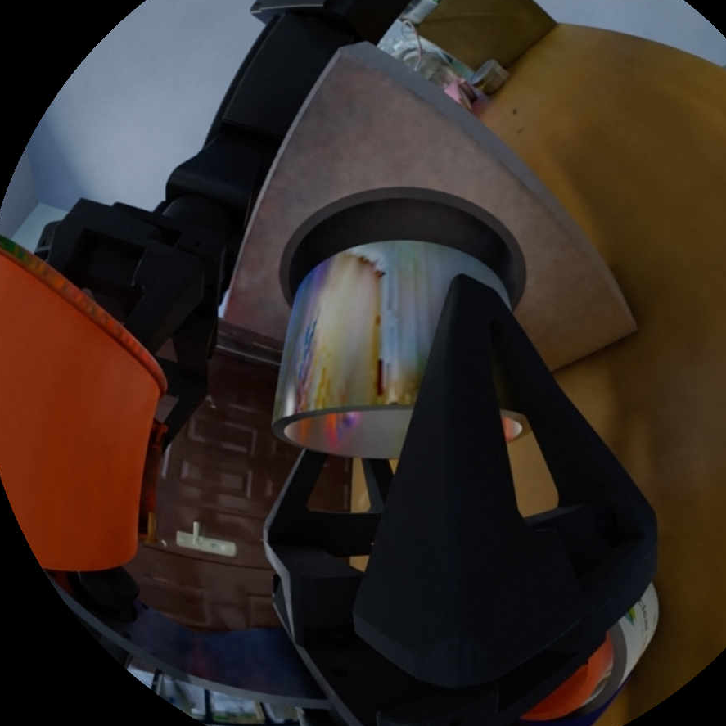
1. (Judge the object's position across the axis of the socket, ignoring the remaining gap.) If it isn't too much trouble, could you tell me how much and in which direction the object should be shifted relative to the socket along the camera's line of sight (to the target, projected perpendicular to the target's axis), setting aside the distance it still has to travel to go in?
11 mm toward the camera
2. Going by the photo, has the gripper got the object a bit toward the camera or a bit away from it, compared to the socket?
A bit away from the camera, 11 mm.
